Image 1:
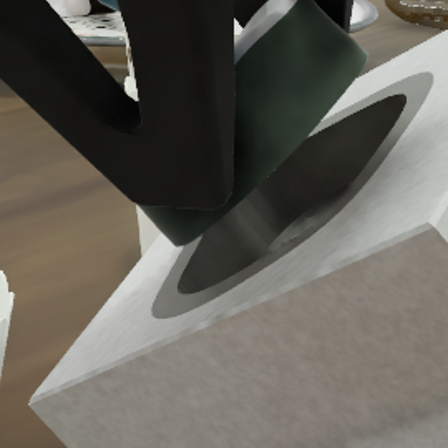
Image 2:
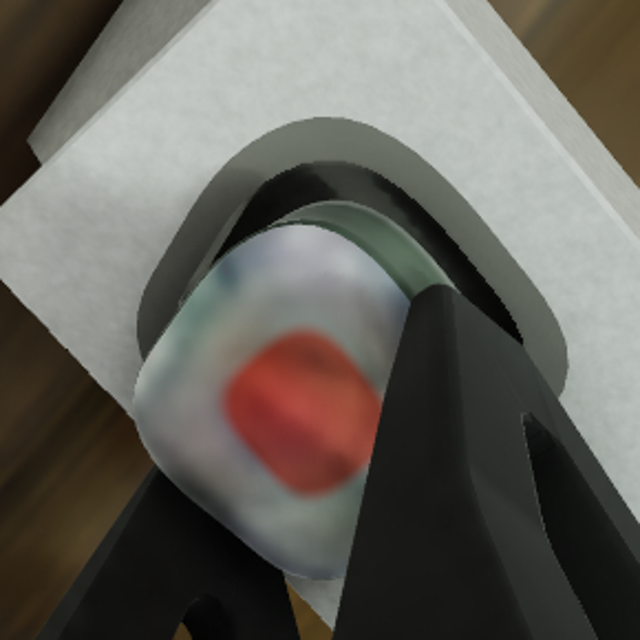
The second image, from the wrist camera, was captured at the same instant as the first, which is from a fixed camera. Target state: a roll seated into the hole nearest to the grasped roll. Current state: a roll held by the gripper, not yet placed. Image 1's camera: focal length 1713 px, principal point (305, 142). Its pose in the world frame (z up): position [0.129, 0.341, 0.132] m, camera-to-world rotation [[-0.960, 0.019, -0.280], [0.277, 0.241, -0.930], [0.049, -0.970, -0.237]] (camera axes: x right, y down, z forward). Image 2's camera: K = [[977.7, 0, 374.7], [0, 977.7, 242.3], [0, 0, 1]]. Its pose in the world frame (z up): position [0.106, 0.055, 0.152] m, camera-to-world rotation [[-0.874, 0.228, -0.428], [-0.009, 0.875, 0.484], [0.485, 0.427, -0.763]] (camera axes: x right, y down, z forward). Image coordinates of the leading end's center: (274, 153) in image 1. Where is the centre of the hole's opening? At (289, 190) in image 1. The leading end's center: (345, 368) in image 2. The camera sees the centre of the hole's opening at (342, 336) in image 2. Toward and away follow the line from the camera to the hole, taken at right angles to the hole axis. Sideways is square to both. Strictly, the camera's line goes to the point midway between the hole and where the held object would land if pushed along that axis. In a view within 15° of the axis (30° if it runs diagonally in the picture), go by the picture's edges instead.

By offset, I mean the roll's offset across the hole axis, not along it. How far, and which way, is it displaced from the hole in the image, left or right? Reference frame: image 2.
2 mm right
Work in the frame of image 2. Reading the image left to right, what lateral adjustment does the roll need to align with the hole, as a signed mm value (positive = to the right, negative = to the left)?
-2 mm
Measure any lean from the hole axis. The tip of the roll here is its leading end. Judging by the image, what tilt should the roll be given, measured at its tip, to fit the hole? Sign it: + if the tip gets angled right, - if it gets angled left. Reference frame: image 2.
-7°
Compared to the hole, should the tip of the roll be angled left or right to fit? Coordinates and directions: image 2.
Left.
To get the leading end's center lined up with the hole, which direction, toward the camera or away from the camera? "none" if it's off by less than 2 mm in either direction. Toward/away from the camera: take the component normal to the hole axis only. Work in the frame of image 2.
none
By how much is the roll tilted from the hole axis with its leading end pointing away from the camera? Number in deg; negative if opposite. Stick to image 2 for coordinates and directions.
5
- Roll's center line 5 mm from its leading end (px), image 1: (249, 127)
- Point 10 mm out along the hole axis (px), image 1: (244, 137)
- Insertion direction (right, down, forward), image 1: [0.62, 0.75, 0.23]
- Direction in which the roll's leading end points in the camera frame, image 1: [0.70, 0.71, 0.11]
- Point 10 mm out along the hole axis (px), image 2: (320, 377)
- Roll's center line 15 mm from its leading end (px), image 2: (299, 420)
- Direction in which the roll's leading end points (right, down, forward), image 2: [0.27, -0.21, 0.94]
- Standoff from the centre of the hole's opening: 6 mm
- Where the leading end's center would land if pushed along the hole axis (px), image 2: (356, 345)
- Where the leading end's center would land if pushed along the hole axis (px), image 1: (300, 183)
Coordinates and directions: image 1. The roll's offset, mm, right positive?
2 mm
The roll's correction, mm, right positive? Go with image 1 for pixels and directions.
-2 mm
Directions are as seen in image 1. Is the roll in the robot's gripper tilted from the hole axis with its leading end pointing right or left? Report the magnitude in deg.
Right, 5°
